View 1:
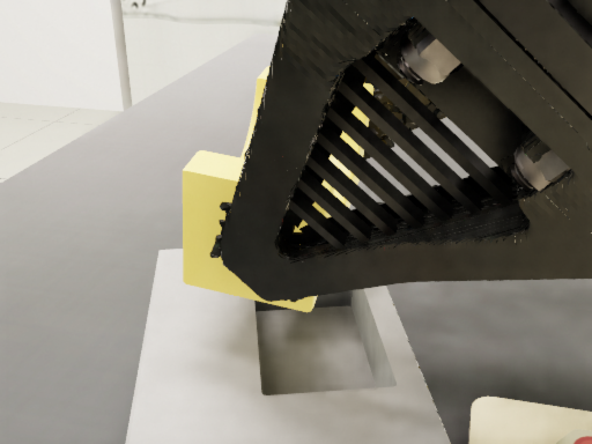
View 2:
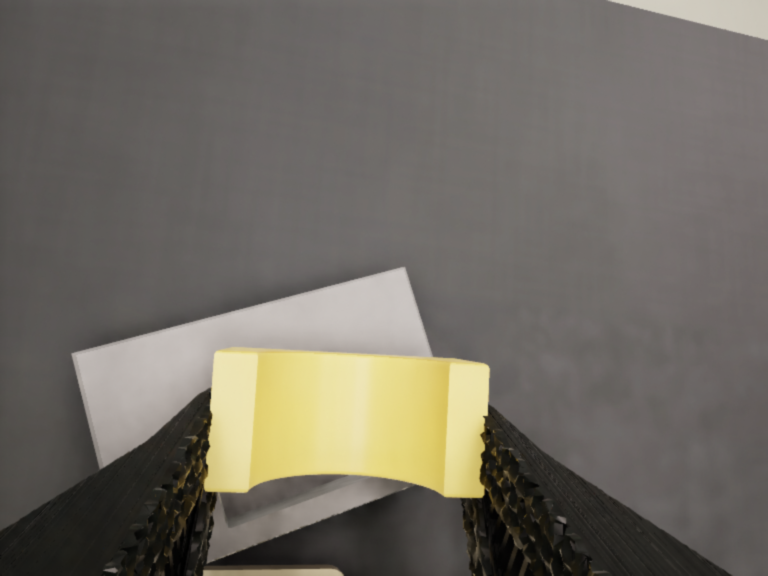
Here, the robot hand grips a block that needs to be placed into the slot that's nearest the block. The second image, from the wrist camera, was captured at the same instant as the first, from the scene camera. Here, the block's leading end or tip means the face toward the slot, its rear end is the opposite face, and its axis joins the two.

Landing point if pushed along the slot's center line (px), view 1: [283, 306]
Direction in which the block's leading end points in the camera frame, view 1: [-0.08, 0.83, 0.56]
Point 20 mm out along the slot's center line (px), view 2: [329, 444]
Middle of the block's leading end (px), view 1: [281, 225]
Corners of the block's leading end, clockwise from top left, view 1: [259, 159], [360, 179], [312, 313], [181, 283]
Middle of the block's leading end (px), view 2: [342, 409]
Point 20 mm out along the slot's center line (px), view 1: [314, 244]
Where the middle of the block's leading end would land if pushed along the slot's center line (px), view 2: [327, 409]
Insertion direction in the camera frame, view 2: [-0.25, 0.19, 0.95]

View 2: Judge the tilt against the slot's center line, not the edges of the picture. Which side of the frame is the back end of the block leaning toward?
Left
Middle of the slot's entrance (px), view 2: [316, 440]
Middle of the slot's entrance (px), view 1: [314, 315]
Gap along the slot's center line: 23.2 mm

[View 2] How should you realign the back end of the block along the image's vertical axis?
Tilt it up

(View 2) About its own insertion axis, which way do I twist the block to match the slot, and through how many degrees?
Counterclockwise, through 19 degrees.

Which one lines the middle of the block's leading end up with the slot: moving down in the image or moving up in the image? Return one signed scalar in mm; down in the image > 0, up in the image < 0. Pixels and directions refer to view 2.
8.6

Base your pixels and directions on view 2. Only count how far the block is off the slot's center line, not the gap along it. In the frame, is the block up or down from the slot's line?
It's up from the line in the frame.
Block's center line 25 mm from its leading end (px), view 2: [350, 424]

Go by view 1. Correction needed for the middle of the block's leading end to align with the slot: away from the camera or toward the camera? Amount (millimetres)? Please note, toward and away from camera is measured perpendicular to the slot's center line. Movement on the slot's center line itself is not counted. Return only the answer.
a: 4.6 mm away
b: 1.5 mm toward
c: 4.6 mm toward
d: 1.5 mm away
c
